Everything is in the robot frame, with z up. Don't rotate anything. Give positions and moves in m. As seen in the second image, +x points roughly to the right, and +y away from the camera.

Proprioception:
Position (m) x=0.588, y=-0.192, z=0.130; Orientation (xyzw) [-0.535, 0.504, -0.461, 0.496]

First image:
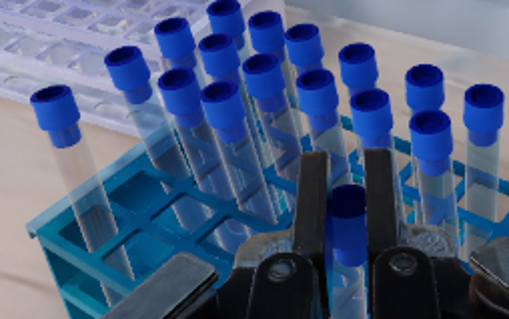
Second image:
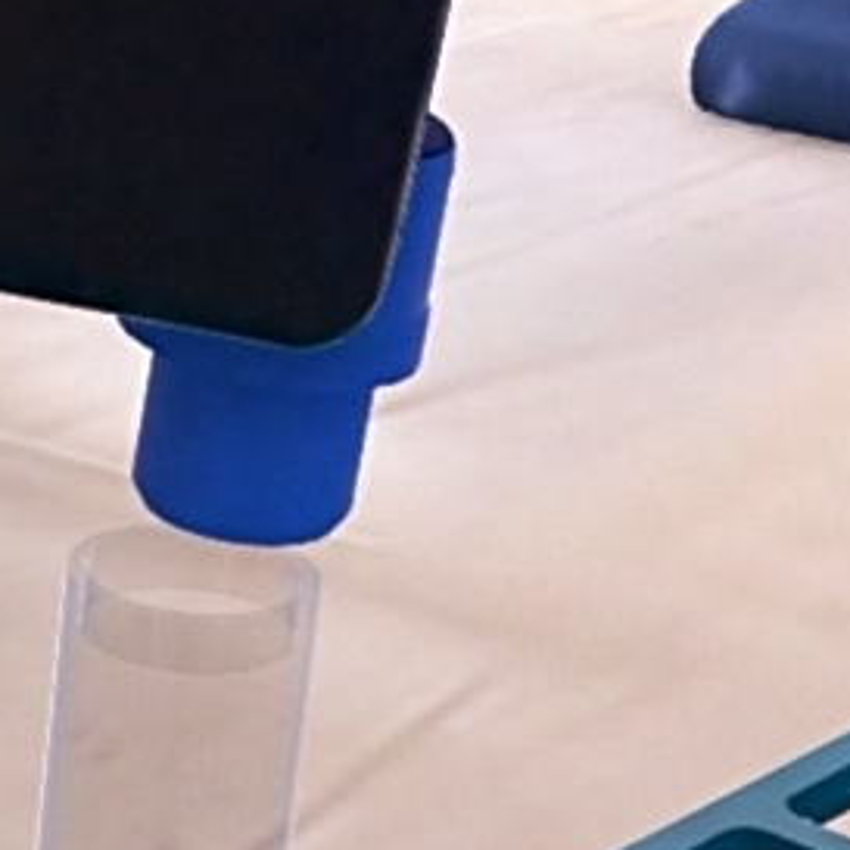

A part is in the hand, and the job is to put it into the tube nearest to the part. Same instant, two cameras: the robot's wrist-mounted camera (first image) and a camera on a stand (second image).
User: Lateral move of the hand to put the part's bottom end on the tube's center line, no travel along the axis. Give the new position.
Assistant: x=0.586, y=-0.189, z=0.130
